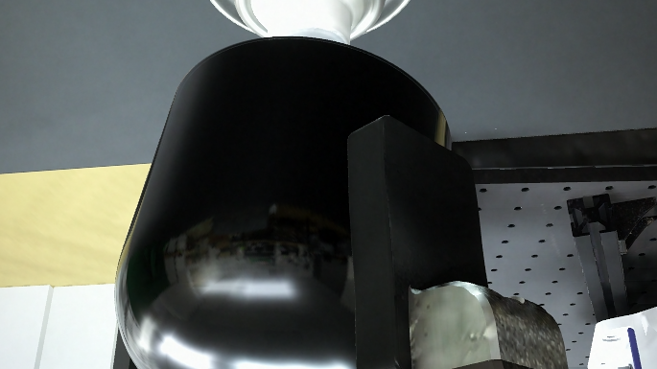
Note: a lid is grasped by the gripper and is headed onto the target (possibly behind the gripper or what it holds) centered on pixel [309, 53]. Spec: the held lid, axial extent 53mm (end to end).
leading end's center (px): [309, 141]
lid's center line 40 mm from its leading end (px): [271, 333]
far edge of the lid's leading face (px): [307, 219]
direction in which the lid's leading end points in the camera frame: [0.14, -0.77, 0.62]
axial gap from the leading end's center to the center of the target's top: 22.3 mm
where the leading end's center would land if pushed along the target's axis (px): [310, 48]
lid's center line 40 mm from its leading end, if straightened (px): [309, 349]
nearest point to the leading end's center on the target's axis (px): [309, 145]
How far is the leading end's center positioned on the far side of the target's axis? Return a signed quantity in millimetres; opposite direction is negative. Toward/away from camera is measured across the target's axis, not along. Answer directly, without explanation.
-1.6
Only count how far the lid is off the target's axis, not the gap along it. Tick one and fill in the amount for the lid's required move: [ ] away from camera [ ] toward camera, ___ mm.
Away from camera, 1.6 mm
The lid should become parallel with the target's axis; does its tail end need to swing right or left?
right
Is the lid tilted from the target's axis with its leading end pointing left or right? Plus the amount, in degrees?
right, 8.5°
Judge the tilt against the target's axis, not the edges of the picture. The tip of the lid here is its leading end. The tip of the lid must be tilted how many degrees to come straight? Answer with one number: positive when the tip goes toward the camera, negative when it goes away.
+7.8°
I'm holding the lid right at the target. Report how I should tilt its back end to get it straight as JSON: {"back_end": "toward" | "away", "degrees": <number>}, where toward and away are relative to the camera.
{"back_end": "away", "degrees": 7.8}
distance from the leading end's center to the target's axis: 1.6 mm
